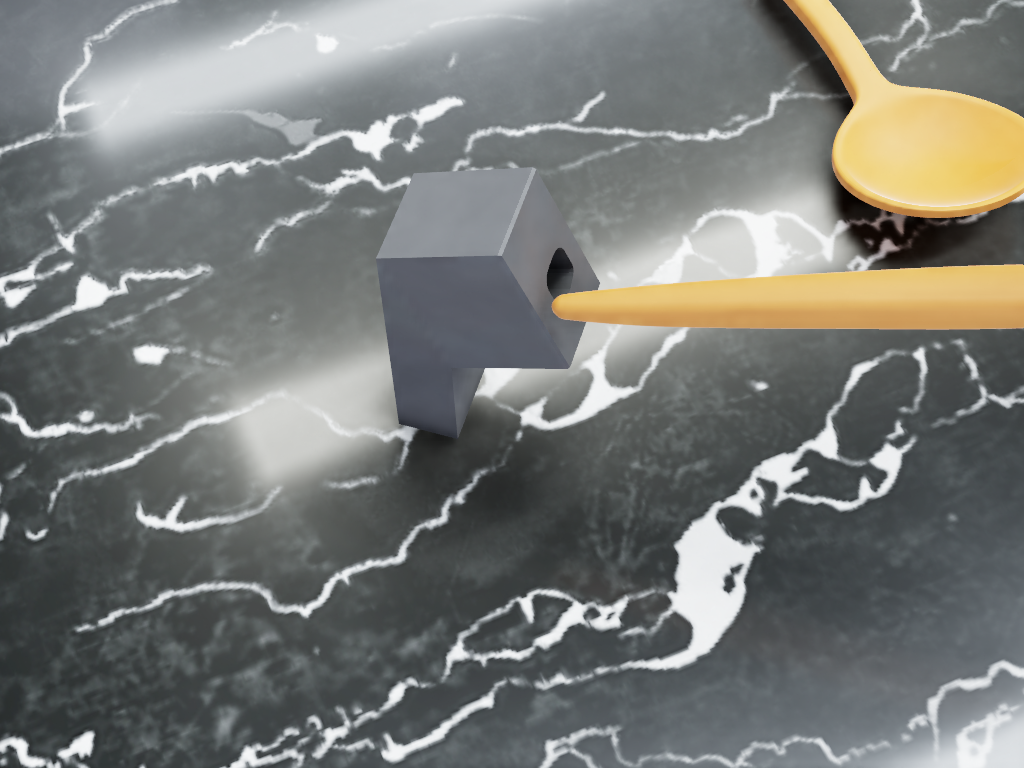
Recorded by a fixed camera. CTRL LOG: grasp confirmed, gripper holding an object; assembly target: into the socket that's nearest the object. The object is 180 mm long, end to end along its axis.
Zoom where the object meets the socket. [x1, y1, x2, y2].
[500, 160, 780, 440]
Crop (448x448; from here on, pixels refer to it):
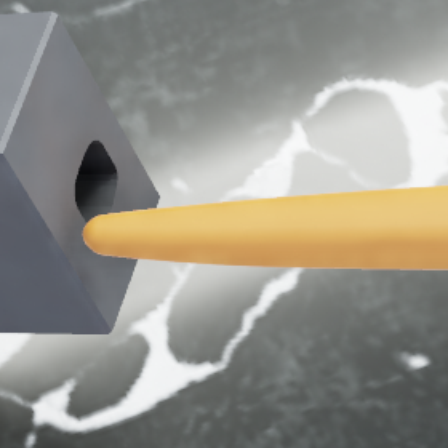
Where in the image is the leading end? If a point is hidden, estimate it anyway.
(83, 235)
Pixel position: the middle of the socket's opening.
(96, 187)
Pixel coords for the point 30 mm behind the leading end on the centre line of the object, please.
(354, 228)
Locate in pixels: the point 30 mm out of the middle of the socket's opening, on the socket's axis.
(348, 183)
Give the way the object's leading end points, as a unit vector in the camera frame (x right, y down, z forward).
[-0.94, 0.01, 0.35]
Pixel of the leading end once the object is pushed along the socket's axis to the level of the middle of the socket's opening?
(66, 235)
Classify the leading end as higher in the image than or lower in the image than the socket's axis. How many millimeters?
lower, 5.2 mm
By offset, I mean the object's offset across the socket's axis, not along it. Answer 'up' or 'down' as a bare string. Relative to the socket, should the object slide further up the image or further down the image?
up
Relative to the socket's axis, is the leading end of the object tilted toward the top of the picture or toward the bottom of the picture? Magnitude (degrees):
down, 1°
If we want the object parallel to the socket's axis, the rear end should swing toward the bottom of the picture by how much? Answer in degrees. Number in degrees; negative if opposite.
+1
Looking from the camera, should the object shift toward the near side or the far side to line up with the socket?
Far side
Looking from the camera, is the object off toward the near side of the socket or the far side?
Near side
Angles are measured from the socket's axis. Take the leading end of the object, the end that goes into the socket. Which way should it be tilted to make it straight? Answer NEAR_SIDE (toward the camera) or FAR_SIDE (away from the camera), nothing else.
FAR_SIDE
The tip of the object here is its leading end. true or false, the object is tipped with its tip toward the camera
true
